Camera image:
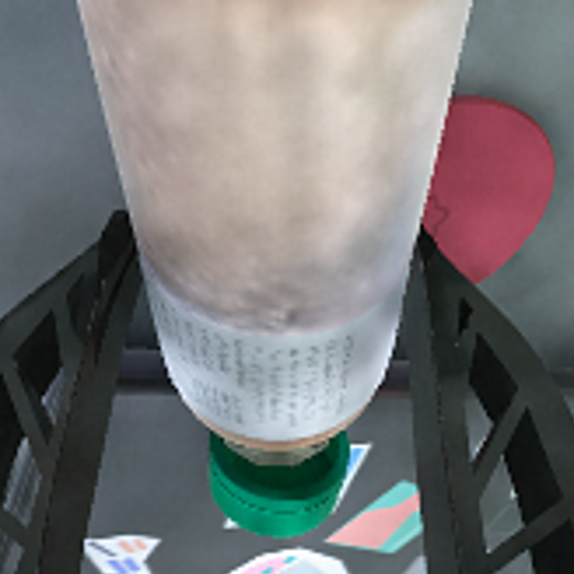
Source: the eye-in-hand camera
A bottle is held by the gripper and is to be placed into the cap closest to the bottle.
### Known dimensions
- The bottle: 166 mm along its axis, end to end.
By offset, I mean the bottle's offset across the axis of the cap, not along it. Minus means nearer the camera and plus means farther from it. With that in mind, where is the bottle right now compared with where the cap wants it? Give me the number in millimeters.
-4.9 mm
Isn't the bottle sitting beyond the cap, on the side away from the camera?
No
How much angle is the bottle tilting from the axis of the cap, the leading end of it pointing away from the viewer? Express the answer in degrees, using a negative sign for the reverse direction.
20
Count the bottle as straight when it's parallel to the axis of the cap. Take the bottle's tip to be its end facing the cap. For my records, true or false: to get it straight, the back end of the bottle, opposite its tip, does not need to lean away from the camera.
False
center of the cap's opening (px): [280, 439]
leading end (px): [276, 402]
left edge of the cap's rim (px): [221, 429]
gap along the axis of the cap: 19.6 mm
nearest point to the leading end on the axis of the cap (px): [288, 390]
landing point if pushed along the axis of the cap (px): [269, 451]
